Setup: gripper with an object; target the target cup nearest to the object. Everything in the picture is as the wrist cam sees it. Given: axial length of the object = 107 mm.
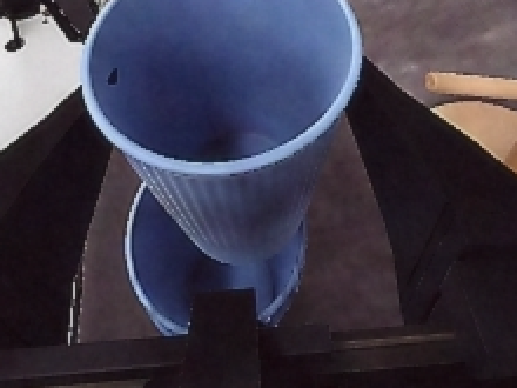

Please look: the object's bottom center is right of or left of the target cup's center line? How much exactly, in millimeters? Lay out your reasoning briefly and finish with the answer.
Bottom at (243, 191), target cup at (217, 219)
Gap along the axis ≈ 14.6 mm
Pushed straight in, it lands at (244, 205)
Its miss has a component of 29.1 px right
Scale that way ≈ 2.19 px/mm
Offset = 29.1 / 2.19 = 13.3 mm
Final answer: 13.3 mm right
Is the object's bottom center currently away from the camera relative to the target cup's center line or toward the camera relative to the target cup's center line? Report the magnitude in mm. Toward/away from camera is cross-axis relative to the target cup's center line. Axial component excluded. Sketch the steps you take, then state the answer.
Bottom at (243, 191), target cup at (217, 219)
Gap along the axis ≈ 14.6 mm
Pushed straight in, it lands at (244, 205)
Its miss has a component of 7.6 px away from the camera
Scale that way ≈ 2.37 px/mm
Offset = 7.6 / 2.37 = 3.2 mm
Final answer: 3.2 mm away
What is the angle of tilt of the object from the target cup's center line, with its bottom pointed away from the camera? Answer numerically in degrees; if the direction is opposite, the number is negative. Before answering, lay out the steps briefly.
If it were straight, the object would be seen about 23° from end-on
It's seen about 23° from end-on
Its top leans 23 - 23 = 0°
Final answer: 0
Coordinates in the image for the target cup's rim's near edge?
(230, 328)
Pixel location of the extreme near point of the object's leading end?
(255, 264)
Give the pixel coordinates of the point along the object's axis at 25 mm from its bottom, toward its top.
(239, 164)
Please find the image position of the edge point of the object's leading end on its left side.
(181, 206)
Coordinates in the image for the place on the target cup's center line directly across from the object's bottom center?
(214, 206)
